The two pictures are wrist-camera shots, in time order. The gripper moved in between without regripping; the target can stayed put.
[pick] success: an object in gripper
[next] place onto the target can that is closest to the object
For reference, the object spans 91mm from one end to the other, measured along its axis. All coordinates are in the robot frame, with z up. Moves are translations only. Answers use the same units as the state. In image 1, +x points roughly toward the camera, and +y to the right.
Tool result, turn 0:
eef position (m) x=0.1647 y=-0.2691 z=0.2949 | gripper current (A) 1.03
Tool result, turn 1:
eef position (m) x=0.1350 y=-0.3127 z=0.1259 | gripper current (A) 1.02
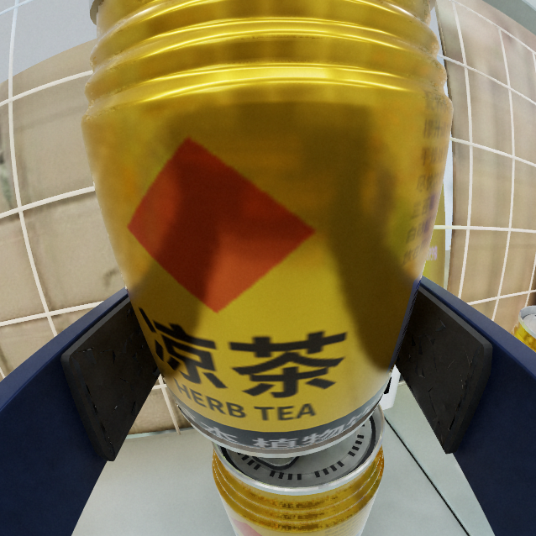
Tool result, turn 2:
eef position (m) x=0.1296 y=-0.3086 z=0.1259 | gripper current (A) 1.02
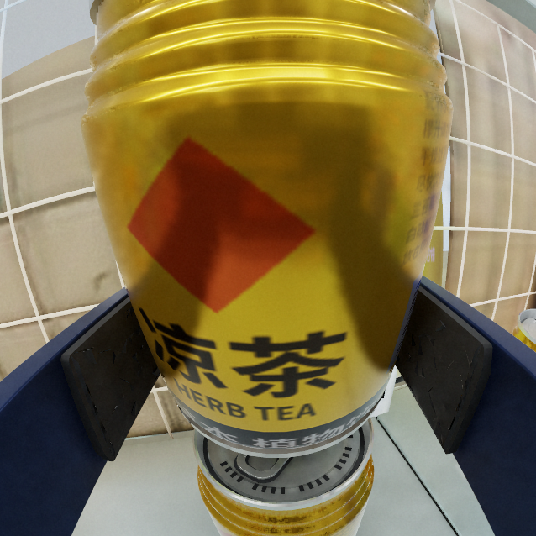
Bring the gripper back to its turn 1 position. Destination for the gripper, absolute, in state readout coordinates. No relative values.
x=0.1350 y=-0.3127 z=0.1259

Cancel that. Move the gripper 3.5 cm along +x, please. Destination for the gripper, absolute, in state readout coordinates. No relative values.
x=0.1646 y=-0.3086 z=0.1259

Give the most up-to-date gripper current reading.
1.02 A
